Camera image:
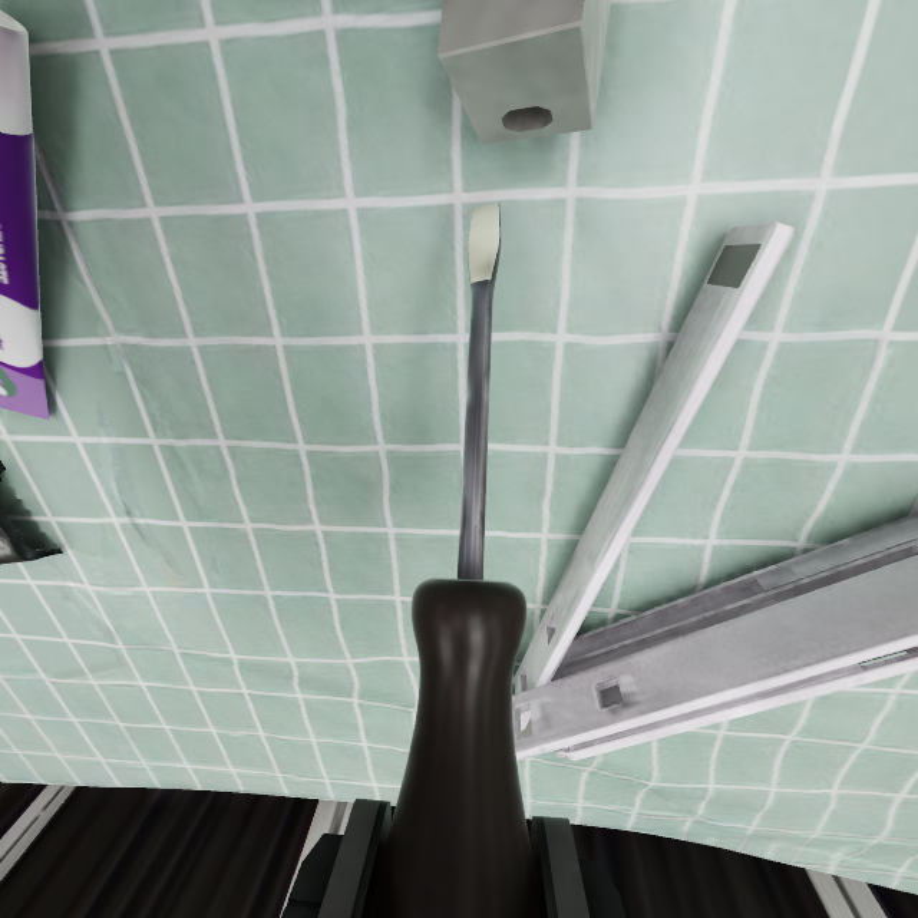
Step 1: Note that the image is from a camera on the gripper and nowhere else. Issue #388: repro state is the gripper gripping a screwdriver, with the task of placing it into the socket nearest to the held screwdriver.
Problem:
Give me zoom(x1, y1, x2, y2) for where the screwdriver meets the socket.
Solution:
zoom(340, 50, 680, 390)
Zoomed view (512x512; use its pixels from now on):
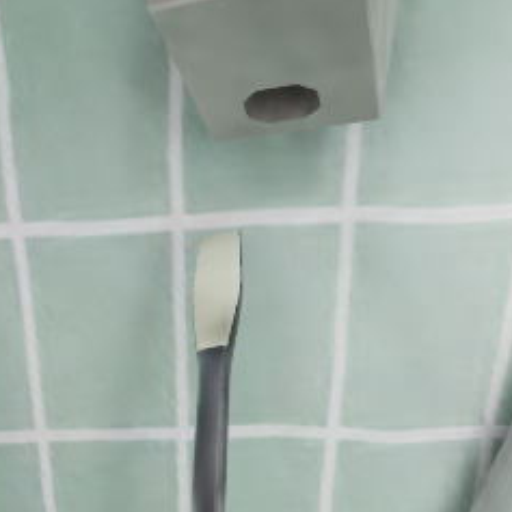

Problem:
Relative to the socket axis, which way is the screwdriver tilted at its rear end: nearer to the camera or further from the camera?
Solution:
Nearer

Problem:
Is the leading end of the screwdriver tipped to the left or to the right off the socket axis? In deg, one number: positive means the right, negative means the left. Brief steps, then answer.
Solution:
Leading end at [219, 236]
30 mm back along its center line: [213, 376]
If it were straight, that would be at [200, 402]
The difference has a component of 11.7 px to the right
At about 5.51 px/mm, that's 11.7 / 5.51 = 2.1 mm
Its rear end leans asin(2.1 / 30) = 4° that way, so its leading end points to the left
Answer: -4

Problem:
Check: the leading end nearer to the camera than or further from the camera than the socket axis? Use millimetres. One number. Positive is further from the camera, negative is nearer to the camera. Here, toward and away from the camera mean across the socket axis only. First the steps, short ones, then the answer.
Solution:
Leading end at [219, 236], socket at [281, 104]
Gap along the axis ≈ 20.7 mm
Pushed straight in, it lands at [233, 116]
Its miss has a component of 16.6 px further from the camera
Scale that way ≈ 4.01 px/mm
Offset = 16.6 / 4.01 = 4.1 mm
Answer: +4.1
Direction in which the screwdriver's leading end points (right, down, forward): [0.05, -0.96, 0.26]
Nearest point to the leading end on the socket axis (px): [266, 229]
